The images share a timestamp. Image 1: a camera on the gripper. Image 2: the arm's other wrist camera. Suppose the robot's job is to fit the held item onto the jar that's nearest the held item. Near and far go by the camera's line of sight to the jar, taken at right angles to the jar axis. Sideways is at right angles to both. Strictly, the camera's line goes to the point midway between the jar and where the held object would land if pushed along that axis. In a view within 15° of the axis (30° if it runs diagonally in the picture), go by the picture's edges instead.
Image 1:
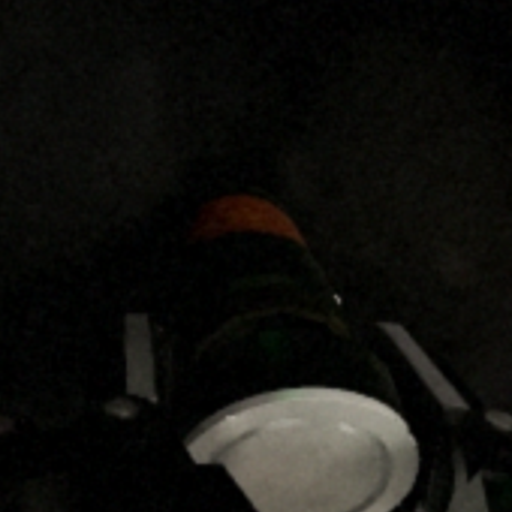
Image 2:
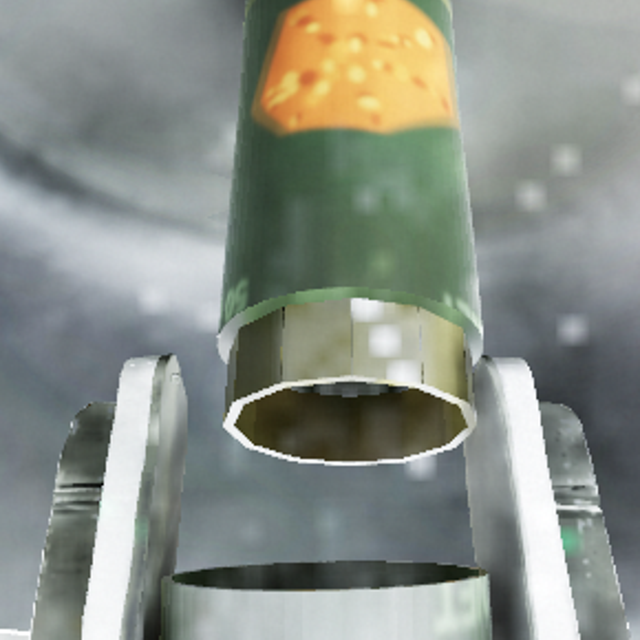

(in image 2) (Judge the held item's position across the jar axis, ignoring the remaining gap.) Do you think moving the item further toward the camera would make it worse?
Yes
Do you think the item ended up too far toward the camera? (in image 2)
Yes
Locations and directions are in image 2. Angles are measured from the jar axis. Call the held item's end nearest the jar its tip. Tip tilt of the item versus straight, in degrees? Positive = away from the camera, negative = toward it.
-16°
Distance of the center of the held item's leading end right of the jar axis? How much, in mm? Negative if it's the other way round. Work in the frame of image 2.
-3.2
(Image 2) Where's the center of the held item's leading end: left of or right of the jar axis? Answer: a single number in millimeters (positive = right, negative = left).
-3.2
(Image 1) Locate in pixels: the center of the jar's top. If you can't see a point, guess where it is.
(273, 388)
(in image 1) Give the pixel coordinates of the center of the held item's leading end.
(278, 415)
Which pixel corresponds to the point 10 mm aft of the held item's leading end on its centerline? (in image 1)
(287, 459)
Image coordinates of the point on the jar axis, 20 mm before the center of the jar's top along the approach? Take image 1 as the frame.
(291, 443)
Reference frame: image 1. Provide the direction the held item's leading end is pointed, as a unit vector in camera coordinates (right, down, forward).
[-0.01, -0.69, 0.73]
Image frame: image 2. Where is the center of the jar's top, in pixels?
(350, 427)
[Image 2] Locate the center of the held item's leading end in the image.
(325, 573)
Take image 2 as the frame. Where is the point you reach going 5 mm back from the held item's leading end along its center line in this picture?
(326, 618)
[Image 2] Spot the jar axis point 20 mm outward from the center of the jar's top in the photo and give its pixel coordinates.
(350, 577)
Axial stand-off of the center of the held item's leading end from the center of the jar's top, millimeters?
20.7 mm
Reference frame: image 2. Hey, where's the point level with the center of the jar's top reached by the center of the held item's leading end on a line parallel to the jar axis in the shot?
(328, 411)
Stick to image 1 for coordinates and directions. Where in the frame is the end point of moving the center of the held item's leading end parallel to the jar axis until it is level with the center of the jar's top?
(260, 360)
